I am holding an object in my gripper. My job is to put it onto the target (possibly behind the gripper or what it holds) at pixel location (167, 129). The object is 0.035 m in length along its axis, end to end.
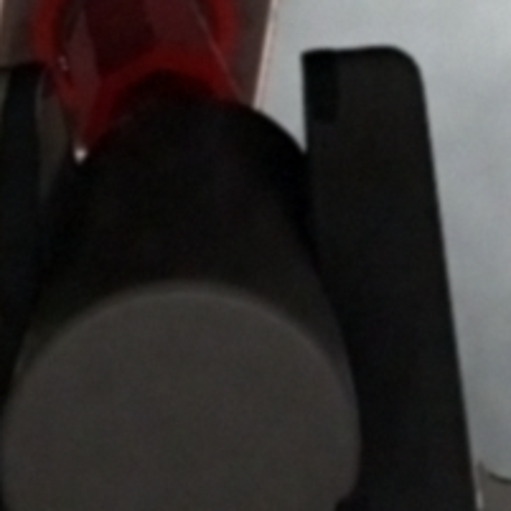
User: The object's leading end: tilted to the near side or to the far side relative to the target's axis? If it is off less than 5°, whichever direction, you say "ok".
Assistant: ok

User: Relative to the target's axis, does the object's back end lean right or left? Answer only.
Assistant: Left

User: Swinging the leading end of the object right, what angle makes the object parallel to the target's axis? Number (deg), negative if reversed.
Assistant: -7

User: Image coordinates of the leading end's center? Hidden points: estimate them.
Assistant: [195, 220]

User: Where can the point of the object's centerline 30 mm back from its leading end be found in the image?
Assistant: [182, 414]

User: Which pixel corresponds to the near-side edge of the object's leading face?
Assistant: [158, 99]

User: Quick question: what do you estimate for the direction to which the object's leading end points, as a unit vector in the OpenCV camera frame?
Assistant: [-0.10, -0.12, 0.99]

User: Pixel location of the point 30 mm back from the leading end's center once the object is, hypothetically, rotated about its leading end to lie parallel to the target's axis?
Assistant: [259, 422]

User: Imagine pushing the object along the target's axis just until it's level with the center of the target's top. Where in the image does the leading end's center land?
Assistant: [166, 129]
